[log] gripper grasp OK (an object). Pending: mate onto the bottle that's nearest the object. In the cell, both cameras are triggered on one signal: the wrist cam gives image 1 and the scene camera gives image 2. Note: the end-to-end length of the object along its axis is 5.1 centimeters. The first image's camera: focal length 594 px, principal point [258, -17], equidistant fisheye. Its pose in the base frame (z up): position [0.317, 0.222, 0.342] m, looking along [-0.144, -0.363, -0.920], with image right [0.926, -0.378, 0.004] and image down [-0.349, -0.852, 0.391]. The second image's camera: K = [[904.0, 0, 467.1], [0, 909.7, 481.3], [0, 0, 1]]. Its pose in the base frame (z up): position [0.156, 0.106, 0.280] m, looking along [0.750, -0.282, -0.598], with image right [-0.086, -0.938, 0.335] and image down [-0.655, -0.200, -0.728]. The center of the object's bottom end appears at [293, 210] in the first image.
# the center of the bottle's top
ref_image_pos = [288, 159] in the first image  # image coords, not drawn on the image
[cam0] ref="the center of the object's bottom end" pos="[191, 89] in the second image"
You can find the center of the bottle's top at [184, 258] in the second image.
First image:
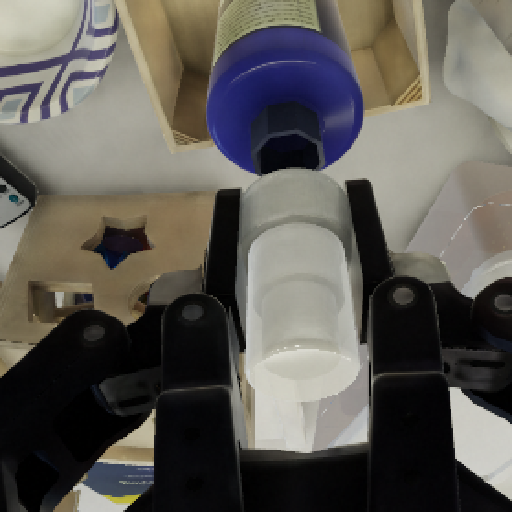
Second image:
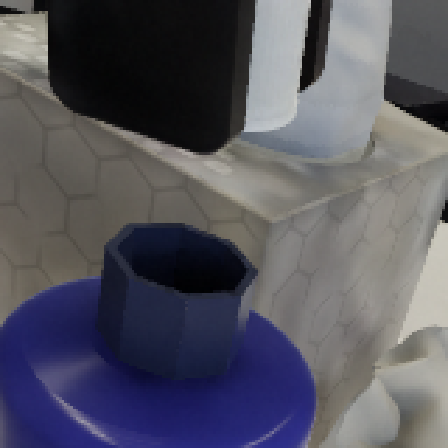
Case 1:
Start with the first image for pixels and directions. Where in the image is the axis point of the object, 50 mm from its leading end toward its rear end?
[302, 372]
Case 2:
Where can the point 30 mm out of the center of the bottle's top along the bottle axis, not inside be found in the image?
[293, 234]
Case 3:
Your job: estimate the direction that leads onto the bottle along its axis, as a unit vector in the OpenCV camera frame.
[0.00, -0.39, 0.92]
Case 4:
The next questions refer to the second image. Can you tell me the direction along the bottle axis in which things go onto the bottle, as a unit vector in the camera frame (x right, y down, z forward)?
[-0.33, 0.73, 0.60]
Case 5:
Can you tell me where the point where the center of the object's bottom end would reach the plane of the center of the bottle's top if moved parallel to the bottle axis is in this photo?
[167, 249]
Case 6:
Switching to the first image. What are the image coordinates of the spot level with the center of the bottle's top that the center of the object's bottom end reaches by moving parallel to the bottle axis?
[289, 151]
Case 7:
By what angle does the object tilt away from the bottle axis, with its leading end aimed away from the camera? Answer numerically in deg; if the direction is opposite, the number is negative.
4
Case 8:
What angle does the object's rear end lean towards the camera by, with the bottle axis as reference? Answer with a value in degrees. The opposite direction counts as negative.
4
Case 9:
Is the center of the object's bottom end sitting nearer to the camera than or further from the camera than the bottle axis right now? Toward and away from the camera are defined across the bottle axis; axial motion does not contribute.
nearer
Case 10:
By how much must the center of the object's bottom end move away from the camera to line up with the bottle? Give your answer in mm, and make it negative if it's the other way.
3.0
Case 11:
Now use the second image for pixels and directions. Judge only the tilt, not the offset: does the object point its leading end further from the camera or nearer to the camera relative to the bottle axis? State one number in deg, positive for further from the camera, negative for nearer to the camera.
-1
